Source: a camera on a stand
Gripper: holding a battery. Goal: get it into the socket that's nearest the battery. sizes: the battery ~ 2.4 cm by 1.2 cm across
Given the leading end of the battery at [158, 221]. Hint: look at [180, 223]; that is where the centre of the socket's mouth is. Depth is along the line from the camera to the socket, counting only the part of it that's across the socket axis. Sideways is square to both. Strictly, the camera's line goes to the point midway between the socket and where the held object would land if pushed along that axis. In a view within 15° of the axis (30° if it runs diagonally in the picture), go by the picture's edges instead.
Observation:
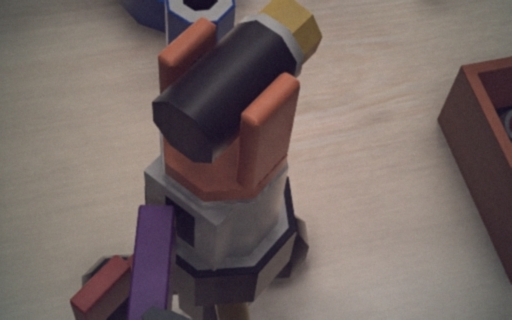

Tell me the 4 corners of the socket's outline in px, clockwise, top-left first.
[164, 194], [195, 217], [194, 250], [166, 228]

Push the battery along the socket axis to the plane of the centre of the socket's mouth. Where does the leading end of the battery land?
[167, 211]

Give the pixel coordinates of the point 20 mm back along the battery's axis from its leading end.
[153, 274]

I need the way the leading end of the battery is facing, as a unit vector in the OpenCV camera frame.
[0.02, -0.84, 0.54]

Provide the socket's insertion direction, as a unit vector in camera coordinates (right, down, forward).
[0.62, -0.65, 0.44]

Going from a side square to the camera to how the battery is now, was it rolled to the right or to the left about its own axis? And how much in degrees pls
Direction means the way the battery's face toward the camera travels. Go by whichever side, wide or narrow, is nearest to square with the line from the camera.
left, 6°

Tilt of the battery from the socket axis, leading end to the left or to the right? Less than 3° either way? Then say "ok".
left

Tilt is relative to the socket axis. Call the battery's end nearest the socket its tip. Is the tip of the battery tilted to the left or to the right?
The tip is tilted to the left.

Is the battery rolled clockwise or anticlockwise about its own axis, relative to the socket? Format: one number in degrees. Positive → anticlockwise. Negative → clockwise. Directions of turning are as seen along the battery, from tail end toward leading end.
2

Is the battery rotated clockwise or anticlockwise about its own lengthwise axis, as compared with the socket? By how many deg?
anticlockwise, 2°
